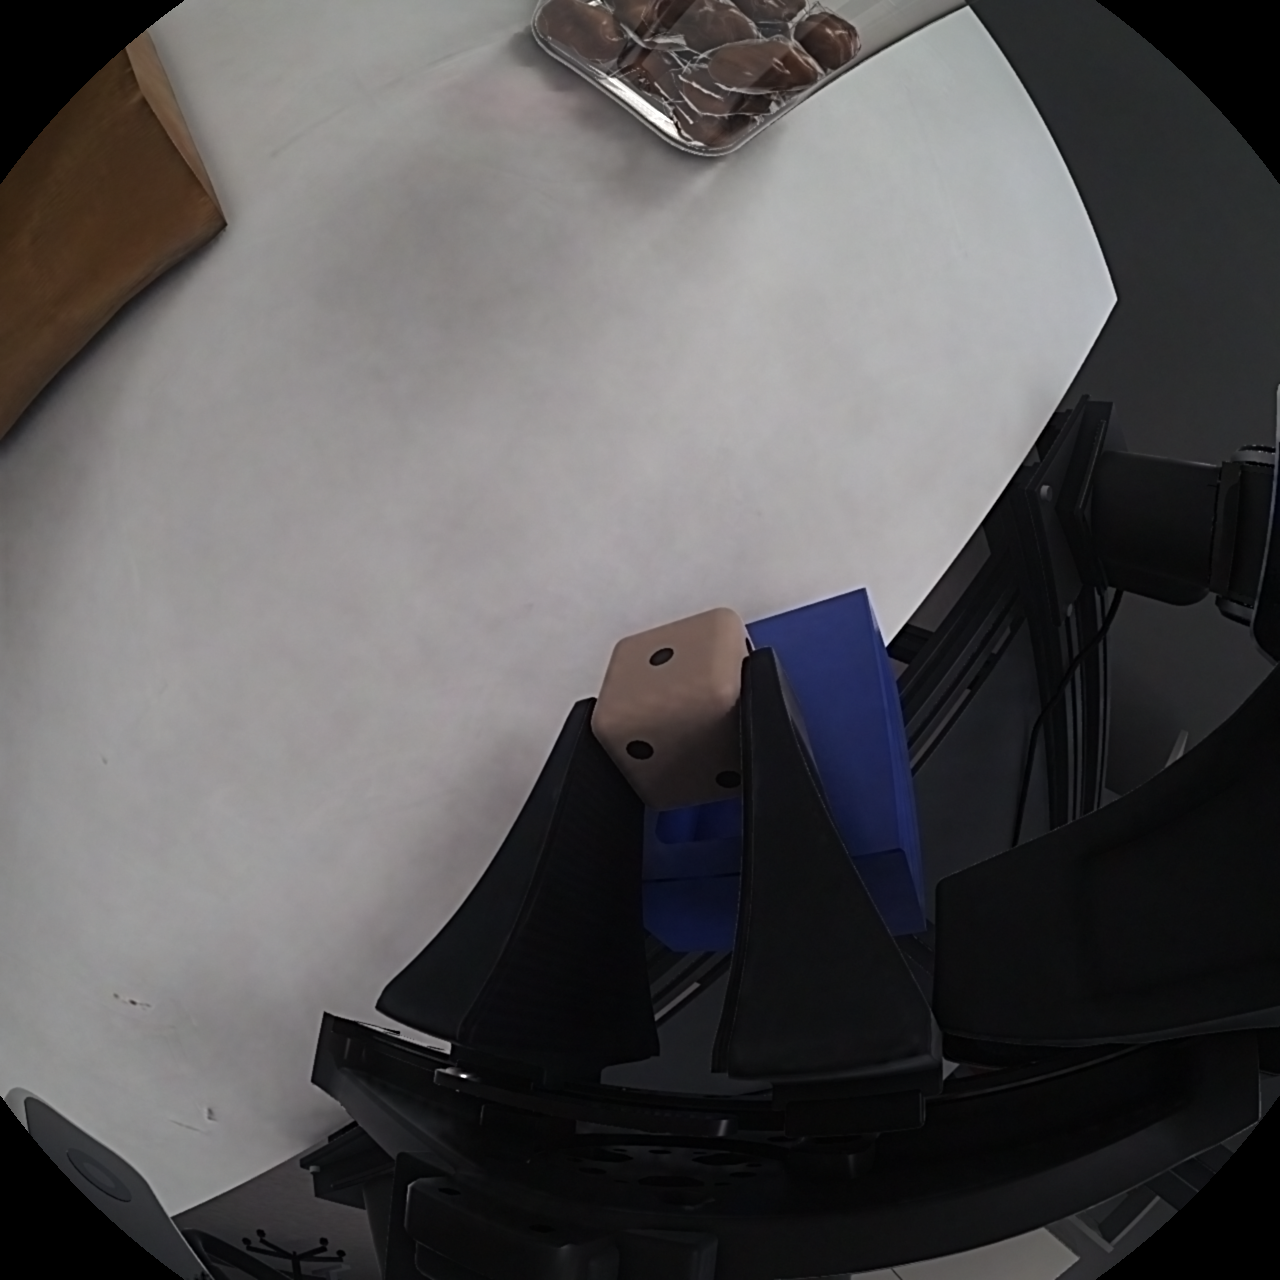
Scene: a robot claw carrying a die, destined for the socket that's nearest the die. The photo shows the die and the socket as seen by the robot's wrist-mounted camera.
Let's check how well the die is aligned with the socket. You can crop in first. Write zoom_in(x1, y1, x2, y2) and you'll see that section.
zoom_in(570, 560, 930, 920)
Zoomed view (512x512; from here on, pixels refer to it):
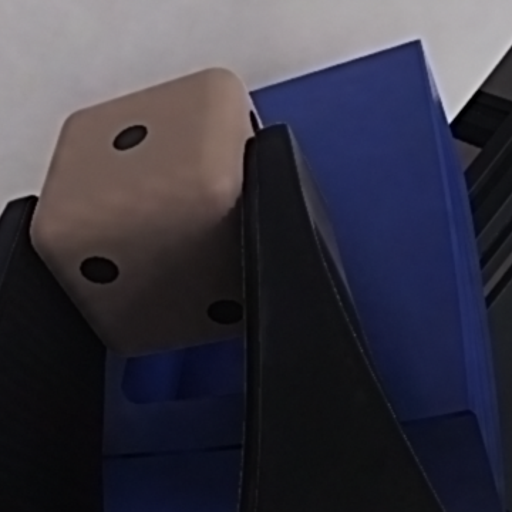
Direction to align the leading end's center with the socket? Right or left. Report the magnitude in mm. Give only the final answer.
left, 0.1 mm
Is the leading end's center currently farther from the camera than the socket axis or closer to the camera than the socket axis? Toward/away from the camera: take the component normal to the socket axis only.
closer
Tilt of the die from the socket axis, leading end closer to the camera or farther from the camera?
farther
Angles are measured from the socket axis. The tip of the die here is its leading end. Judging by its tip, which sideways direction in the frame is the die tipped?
Left
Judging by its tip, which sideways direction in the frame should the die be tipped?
Right
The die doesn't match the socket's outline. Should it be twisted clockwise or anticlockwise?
clockwise
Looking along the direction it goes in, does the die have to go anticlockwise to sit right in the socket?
No
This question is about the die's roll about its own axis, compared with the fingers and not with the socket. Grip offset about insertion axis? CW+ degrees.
-2°
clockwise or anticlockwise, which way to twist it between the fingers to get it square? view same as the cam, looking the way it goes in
clockwise
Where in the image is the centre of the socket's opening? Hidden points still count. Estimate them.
[226, 308]
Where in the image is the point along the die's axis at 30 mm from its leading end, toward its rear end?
[130, 138]
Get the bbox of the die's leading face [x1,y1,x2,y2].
[119, 201, 296, 365]
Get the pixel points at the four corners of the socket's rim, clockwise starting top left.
[153, 252], [328, 211], [322, 380], [114, 407]
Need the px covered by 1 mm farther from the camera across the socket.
4.0
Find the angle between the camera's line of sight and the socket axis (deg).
46 deg
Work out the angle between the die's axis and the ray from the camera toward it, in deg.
47 deg
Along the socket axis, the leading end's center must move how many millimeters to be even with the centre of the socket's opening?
10.0 mm
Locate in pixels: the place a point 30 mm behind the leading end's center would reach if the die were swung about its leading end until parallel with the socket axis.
[118, 141]
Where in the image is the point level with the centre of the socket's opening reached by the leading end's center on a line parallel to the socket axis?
[234, 319]
